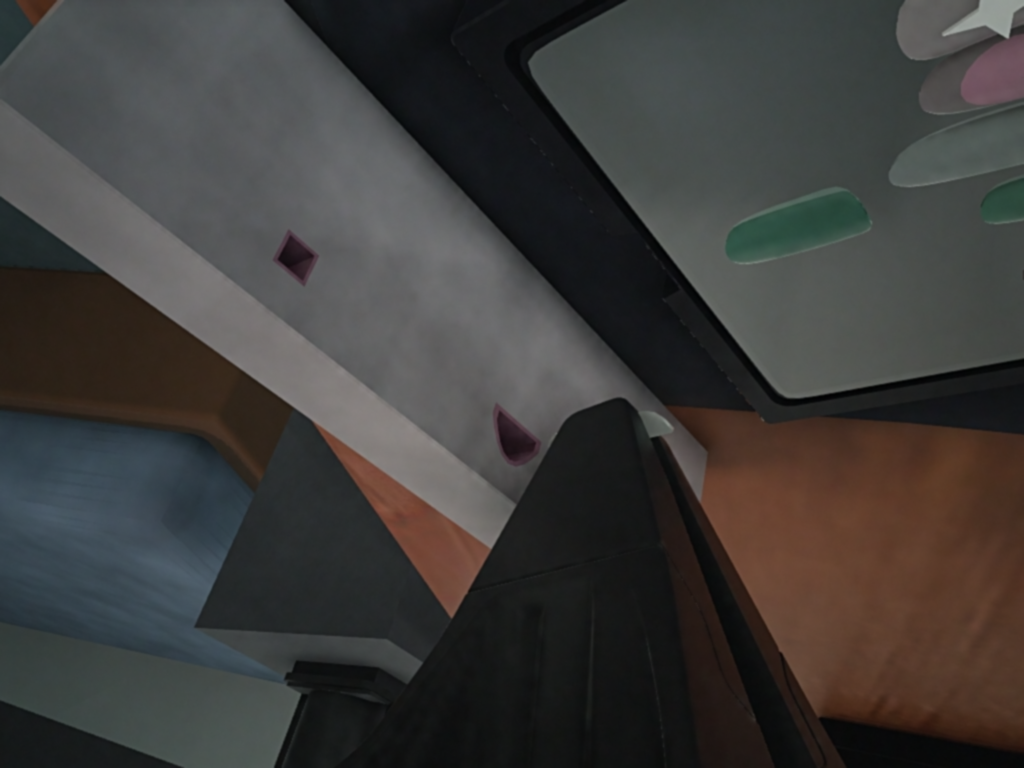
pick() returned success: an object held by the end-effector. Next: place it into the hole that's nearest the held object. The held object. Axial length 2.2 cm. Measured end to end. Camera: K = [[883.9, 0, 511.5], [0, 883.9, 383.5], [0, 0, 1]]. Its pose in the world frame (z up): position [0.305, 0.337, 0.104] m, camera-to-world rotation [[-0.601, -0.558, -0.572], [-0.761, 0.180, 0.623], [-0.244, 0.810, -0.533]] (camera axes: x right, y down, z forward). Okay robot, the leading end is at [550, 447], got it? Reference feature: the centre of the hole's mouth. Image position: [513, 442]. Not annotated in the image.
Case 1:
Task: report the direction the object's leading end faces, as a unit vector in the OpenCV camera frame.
[-0.76, 0.19, 0.62]
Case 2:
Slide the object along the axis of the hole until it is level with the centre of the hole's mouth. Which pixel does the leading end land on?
[515, 453]
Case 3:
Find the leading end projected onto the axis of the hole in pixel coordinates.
[548, 436]
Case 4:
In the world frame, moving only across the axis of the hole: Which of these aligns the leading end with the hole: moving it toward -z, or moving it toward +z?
-z
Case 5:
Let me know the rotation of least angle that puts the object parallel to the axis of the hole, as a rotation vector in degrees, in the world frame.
[-1, 0, 0]
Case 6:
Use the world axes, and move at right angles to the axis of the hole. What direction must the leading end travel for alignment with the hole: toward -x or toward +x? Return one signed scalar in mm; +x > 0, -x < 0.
1.1
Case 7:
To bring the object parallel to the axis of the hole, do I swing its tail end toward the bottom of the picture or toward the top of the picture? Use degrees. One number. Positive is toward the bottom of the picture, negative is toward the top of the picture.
1
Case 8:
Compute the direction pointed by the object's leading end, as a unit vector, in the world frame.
[-0.01, 1.00, 0.01]
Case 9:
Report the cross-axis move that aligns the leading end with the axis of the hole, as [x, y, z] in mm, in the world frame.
[1.1, 0.0, -1.4]
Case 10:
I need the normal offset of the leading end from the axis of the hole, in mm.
1.8
